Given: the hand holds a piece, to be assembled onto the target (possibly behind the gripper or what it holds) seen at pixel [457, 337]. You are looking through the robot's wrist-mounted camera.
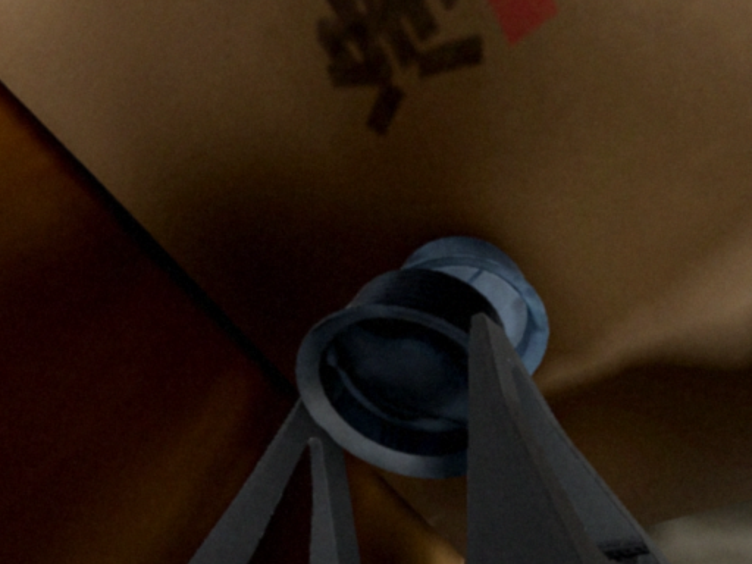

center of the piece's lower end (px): (427, 337)
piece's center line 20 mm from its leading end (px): (413, 371)
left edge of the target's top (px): (369, 324)
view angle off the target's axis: 35°
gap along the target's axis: 5 mm
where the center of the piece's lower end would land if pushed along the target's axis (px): (428, 330)
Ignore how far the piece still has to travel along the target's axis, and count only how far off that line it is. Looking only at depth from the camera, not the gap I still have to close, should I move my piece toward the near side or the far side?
Toward the far side.
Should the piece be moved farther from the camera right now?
Yes
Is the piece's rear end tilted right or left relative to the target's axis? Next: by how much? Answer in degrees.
7° left
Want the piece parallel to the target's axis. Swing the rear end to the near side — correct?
yes
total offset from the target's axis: 13 mm
